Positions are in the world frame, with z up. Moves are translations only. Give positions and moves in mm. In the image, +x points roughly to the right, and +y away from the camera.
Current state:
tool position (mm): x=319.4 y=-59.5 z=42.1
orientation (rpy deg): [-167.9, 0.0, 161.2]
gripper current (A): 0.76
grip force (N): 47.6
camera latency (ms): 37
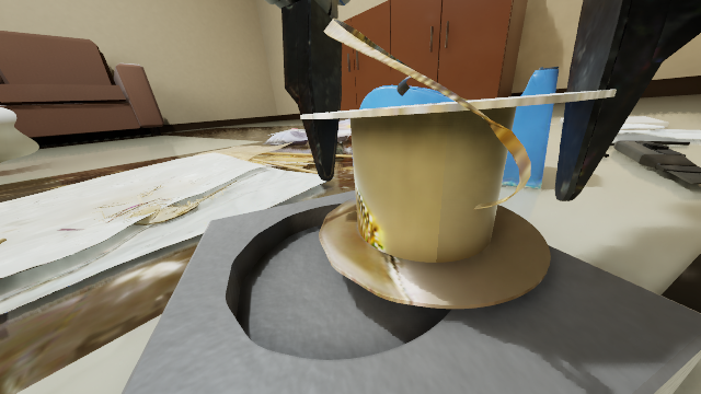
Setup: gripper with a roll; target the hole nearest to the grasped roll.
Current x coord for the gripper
319.4 mm
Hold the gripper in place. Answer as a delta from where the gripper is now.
x=0.0 y=0.0 z=0.0
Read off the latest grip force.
47.6 N
